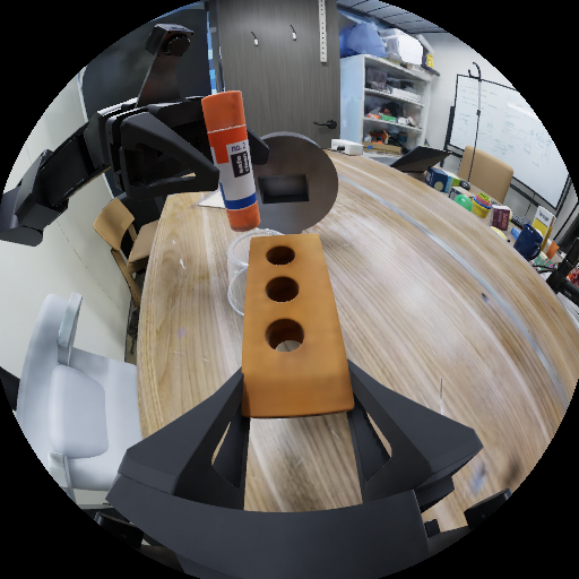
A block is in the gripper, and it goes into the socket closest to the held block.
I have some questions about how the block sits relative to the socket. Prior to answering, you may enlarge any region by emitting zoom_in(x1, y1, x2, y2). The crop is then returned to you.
zoom_in(120, 150, 460, 490)
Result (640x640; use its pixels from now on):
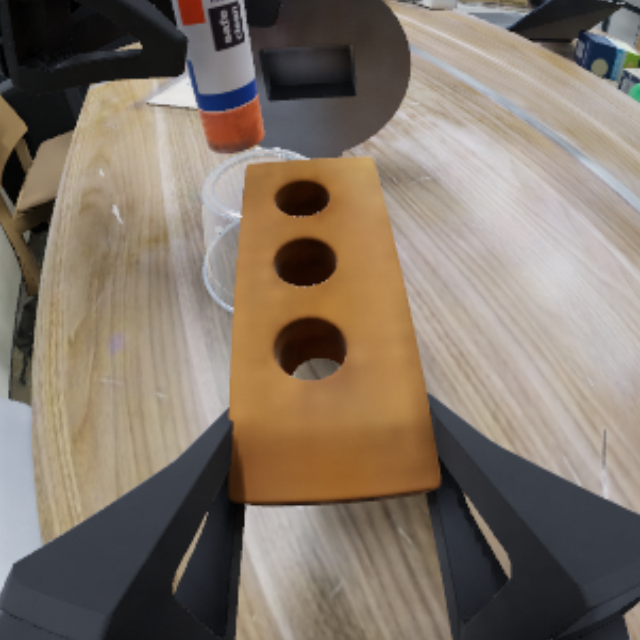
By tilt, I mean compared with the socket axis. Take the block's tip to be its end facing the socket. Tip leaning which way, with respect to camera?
Toward the camera.
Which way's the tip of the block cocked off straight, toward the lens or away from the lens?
Toward
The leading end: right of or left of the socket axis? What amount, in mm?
0.1 mm right
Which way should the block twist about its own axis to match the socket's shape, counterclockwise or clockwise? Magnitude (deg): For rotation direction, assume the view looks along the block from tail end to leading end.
1° counterclockwise
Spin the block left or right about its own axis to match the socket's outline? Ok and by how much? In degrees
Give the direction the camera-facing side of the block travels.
1° left
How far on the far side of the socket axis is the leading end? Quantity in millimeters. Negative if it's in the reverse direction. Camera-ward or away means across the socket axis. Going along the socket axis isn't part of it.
13.2
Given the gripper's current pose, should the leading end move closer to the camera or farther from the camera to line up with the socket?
closer
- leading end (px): (313, 186)
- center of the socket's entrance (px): (308, 73)
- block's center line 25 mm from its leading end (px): (316, 231)
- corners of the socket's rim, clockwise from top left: (258, 50), (356, 44), (356, 96), (264, 101)
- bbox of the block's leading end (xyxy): [245, 154, 378, 215]
